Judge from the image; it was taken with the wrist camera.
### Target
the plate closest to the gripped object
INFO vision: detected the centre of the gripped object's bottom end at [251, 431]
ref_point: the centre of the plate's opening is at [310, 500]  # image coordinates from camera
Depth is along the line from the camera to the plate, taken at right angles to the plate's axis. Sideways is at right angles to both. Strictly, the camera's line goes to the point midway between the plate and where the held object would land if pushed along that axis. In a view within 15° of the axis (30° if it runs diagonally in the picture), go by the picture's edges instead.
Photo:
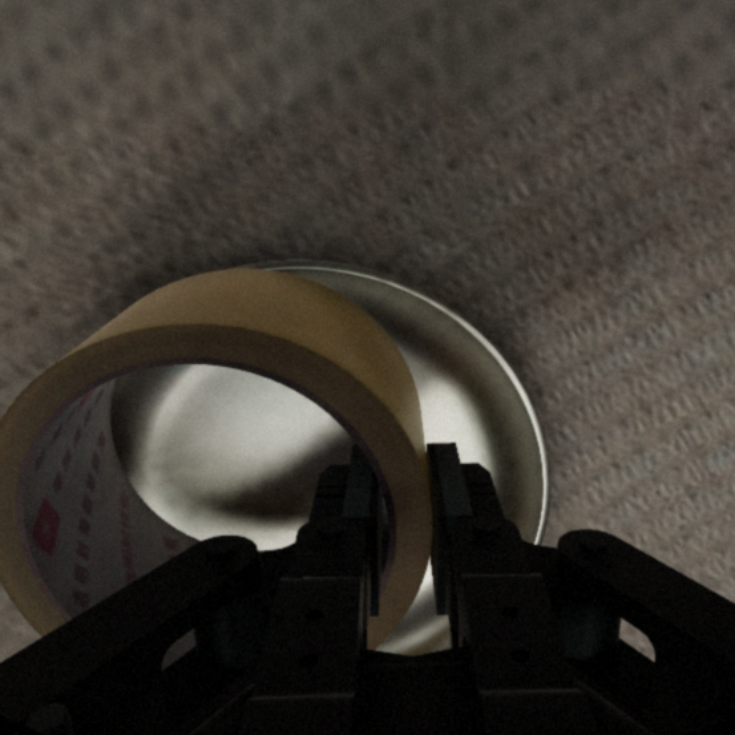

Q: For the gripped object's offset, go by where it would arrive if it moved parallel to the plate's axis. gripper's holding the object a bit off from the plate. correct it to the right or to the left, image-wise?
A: to the right

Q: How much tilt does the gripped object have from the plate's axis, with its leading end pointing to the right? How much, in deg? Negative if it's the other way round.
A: -1

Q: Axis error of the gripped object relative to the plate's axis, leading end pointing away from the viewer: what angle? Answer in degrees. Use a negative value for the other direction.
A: 1

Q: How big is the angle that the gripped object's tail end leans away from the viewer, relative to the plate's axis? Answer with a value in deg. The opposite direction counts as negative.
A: -1

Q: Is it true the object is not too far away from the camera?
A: Yes

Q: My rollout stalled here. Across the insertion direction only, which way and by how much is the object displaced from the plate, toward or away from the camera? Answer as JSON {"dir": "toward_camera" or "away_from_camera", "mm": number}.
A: {"dir": "toward_camera", "mm": 16.8}
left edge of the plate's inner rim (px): [77, 428]
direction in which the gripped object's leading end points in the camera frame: [-0.05, -0.33, 0.94]
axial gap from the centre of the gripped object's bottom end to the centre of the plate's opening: 3.2 mm
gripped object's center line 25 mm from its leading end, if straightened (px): [231, 473]
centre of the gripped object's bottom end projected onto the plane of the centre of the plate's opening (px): [253, 427]
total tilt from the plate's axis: 1°
